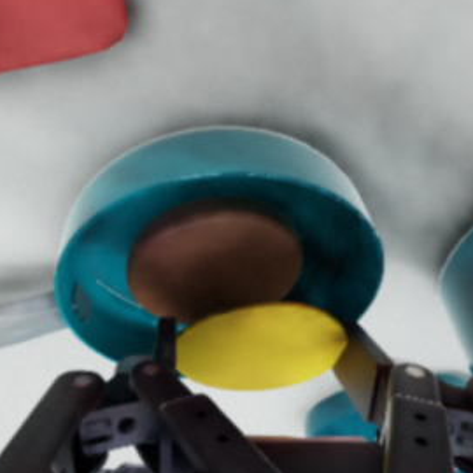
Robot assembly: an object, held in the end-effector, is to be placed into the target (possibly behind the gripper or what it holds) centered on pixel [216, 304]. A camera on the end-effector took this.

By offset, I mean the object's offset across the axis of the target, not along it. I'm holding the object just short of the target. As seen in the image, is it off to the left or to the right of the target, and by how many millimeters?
To the right, 12.1 mm

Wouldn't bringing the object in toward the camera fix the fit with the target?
Yes

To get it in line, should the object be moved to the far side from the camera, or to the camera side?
To the camera side, 22.0 mm.

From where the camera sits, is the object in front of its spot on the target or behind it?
behind

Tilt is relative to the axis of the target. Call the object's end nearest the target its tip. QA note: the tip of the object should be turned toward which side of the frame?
Left

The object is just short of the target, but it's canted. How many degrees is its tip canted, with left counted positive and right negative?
-2.4°

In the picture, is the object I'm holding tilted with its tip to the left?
No
